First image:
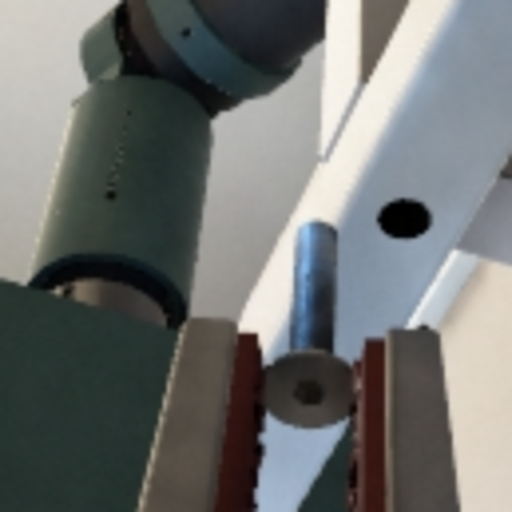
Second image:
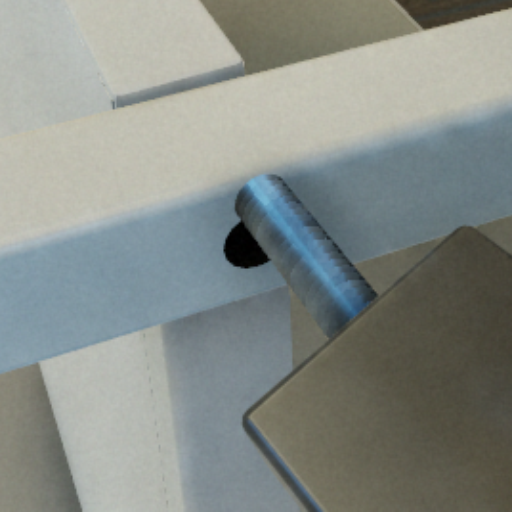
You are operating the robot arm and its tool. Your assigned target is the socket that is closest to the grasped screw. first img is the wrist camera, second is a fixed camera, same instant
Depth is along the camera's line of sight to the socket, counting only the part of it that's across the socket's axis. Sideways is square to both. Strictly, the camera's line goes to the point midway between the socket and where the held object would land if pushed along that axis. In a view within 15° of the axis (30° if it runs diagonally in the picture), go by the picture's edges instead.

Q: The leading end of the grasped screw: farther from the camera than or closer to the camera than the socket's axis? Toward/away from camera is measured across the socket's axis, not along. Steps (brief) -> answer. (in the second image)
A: The second image: leading end at (257, 194), socket at (256, 240)
The first image: leading end at (316, 233), socket at (404, 219)
Let g be the gap along the axis, d the offset away from the second image's camera, and s the offset to the right in the second image
s ≈ 2.2 mm
In the second image it looks -3.1 mm out along the axis: 0.73 g + 0.68 d - 0.01 s = -3.1
In the first image it looks -10.0 mm across the axis (right is positive): 1.0 d + 0.04 s = -10.0
Solving: g = 5.2 mm, d = -10.1 mm
Final answer: closer
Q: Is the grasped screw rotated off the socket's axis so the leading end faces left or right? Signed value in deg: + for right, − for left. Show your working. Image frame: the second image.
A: Leading end at (257, 194)
10 mm back along its center line: (317, 270)
If it were straight, that would be at (308, 275)
The difference has a component of 10.0 px right
At about 13.29 px/mm, that's 10.0 / 13.29 = 0.8 mm
Its rear end leans asin(0.8 / 10) = 5° that way, so its leading end points left
Final answer: -5
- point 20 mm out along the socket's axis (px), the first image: (406, 344)
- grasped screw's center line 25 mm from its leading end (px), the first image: (309, 387)
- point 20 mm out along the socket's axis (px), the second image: (357, 410)
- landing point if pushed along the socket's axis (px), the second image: (234, 157)
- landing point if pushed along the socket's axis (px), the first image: (318, 203)
